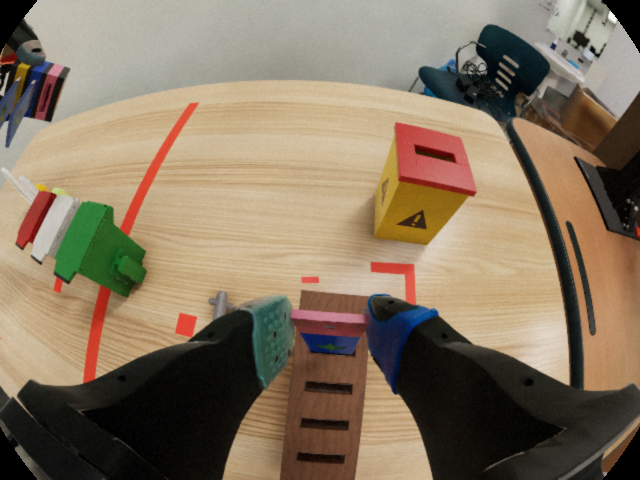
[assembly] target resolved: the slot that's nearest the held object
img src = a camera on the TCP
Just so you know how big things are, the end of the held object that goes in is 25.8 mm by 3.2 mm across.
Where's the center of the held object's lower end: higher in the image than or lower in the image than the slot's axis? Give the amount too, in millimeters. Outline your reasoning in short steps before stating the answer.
Leading end at (331, 350), slot at (331, 350)
Gap along the axis ≈ 1.9 mm
Pushed straight in, it lands at (331, 350)
Its miss has a component of 0.4 px toward the bottom of the picture
Scale that way ≈ 1.58 px/mm
Offset = 0.4 / 1.58 = 0.3 mm
Final answer: 0.3 mm lower
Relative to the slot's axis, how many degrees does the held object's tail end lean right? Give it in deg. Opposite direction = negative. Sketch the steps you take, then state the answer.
Leading end at (331, 350)
50 mm back along its center line: (330, 333)
If it were straight, that would be at (340, 347)
The difference has a component of 9.3 px left
At about 2.37 px/mm, that's 9.3 / 2.37 = 3.9 mm
Its tail end leans asin(3.9 / 50) = 4° that way, so its leading end points right
Final answer: -4
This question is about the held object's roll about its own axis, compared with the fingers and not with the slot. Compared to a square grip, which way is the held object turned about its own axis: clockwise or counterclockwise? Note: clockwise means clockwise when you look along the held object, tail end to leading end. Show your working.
Across its leading end, its midline runs from (310, 348) to (352, 351)
Square in the fingers, that would run from (310, 350) to (352, 349)
So it's rolled about 6° clockwise
Final answer: clockwise
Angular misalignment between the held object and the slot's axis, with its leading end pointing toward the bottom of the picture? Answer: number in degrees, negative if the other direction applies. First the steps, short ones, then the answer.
Leading end at (331, 350)
50 mm back along its center line: (330, 333)
If it were straight, that would be at (340, 347)
The difference has a component of 14.0 px toward the top of the picture
At about 2.32 px/mm, that's 14.0 / 2.32 = 6.0 mm
Its tail end leans asin(6.0 / 50) = 7° that way, so its leading end points toward the bottom of the picture
Final answer: 7
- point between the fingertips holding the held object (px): (330, 299)
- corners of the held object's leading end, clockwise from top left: (310, 346), (352, 349), (352, 354), (310, 351)
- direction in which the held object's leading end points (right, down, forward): [0.05, 0.55, 0.83]
